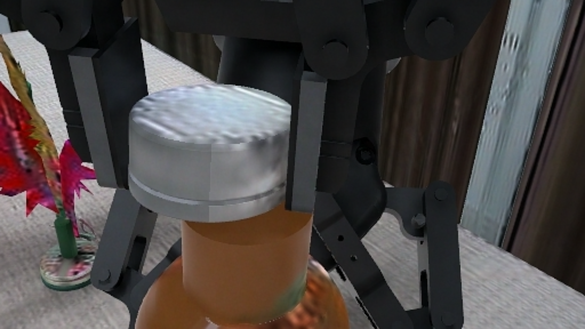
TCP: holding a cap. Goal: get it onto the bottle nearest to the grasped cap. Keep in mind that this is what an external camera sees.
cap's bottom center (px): (212,179)
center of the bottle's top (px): (247,202)
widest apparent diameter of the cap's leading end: 164 px
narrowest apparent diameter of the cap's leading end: 77 px
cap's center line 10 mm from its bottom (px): (212,143)
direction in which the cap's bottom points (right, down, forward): [-0.07, 0.89, 0.45]
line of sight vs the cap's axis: 61.7 degrees
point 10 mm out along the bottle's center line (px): (247,169)
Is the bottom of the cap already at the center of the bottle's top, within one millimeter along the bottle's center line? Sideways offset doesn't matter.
no
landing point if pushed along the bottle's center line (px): (213,198)
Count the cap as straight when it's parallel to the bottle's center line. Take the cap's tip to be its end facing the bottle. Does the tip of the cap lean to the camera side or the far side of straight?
It leans to the camera side, by 4.0°.
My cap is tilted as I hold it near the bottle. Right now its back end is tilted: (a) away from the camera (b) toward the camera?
a
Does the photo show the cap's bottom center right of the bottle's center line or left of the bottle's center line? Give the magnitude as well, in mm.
9 mm left
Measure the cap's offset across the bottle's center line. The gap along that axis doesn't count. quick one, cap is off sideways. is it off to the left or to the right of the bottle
to the left
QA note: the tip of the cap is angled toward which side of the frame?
Left
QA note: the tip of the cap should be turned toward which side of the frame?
Right
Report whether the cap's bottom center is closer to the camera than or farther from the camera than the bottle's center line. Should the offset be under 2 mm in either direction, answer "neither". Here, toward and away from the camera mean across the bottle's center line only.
farther
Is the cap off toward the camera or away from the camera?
away from the camera
